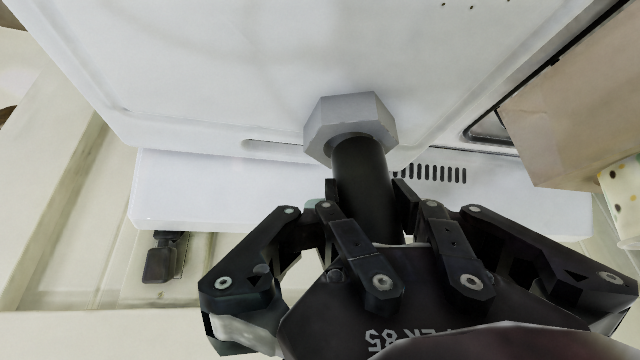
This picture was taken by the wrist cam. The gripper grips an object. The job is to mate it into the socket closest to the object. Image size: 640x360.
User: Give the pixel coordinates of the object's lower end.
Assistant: x=356, y=155
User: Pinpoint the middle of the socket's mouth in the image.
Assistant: x=350, y=148
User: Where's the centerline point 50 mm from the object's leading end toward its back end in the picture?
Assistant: x=365, y=208
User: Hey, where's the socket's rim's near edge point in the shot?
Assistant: x=348, y=132
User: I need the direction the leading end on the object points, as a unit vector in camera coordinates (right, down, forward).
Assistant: [-0.01, -0.75, 0.66]
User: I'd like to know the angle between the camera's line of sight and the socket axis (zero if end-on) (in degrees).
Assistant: 57.4°
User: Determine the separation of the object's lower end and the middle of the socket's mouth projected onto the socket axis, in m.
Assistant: 0.0072 m
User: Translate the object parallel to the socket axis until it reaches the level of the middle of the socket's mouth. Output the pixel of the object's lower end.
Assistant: x=356, y=147
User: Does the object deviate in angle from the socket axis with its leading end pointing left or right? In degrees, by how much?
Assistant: Left, 2.1°
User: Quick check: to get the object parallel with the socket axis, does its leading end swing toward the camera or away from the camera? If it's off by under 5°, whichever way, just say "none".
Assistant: Toward
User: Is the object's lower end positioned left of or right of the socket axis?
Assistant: Right
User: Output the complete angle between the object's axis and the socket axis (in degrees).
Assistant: 15.8°
